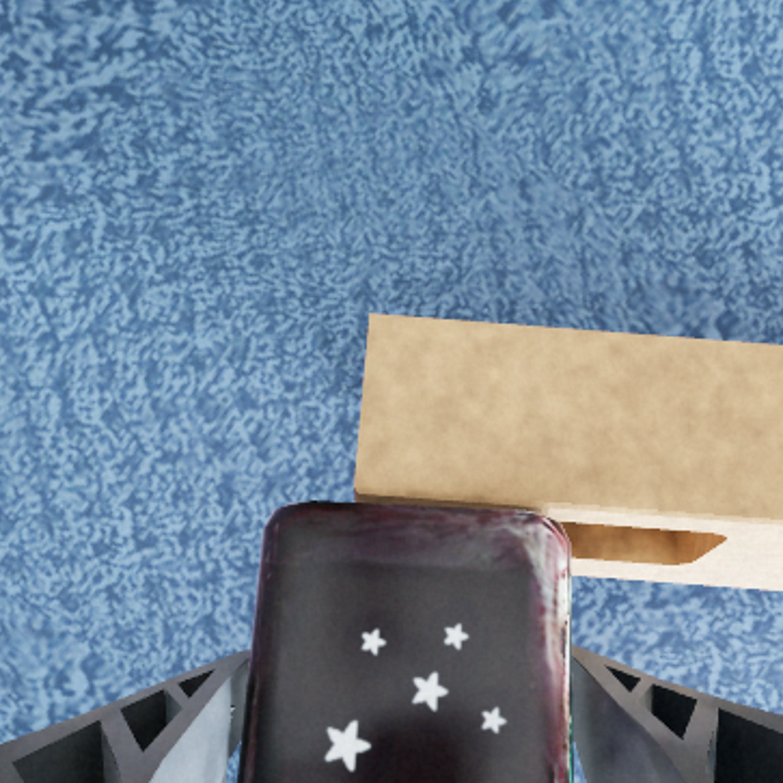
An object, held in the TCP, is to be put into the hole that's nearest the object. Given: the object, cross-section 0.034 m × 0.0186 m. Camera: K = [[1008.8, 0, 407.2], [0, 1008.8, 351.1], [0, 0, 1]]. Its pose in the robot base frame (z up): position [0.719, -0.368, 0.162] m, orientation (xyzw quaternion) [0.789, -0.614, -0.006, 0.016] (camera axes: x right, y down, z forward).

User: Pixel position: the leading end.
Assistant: (417, 523)
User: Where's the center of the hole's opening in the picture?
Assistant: (570, 541)
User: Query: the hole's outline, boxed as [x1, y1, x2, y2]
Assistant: [427, 511, 735, 566]
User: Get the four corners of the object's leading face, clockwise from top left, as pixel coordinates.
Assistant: (267, 497), (569, 511), (547, 546), (285, 533)
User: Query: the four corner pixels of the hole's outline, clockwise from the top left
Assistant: (436, 511), (735, 534), (686, 566), (427, 547)
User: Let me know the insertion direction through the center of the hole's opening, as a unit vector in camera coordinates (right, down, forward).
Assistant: [0.07, -0.92, 0.39]
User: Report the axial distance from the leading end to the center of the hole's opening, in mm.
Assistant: 1 mm
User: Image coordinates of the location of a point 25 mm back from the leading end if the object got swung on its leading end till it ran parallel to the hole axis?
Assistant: (402, 753)
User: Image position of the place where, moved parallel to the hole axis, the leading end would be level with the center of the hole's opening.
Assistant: (417, 512)
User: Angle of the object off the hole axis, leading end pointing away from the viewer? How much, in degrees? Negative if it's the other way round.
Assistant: -1
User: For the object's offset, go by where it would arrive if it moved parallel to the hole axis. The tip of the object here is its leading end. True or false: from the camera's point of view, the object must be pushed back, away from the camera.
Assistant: True
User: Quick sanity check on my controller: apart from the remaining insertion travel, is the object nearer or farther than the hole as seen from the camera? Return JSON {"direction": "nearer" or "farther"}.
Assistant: {"direction": "nearer"}
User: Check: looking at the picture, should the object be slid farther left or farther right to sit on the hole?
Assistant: Farther right
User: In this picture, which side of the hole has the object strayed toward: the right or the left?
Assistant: It has strayed toward the left.
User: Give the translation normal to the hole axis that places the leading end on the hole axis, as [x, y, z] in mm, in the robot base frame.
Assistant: [-0.2, -20.0, -7.8]
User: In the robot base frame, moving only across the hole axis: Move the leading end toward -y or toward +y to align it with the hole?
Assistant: -y
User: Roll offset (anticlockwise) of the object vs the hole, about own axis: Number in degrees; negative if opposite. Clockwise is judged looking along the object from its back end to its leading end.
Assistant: 2
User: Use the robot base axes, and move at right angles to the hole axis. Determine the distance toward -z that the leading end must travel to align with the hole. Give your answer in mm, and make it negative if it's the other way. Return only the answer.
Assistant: 8
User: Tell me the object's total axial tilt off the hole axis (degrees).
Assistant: 1 degree
